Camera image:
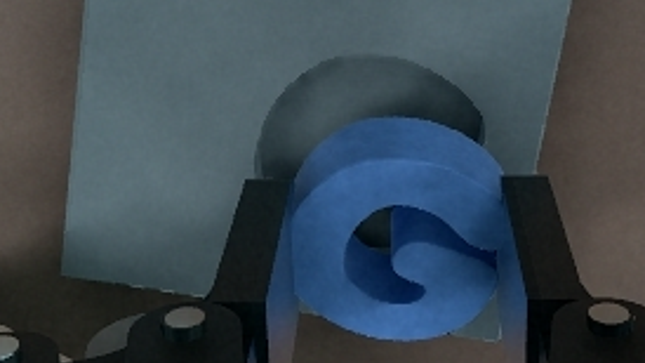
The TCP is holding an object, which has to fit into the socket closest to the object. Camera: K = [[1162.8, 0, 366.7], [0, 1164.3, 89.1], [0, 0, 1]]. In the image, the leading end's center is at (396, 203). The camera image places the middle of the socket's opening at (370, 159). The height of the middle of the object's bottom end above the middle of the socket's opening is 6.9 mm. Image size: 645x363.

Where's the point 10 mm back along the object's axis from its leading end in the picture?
(397, 243)
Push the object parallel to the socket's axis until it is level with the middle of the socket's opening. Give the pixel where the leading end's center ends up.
(396, 186)
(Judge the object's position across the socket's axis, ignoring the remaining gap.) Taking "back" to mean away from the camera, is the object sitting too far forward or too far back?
too far back
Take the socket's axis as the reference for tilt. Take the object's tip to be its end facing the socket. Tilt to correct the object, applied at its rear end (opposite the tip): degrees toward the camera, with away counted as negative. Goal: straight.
12°
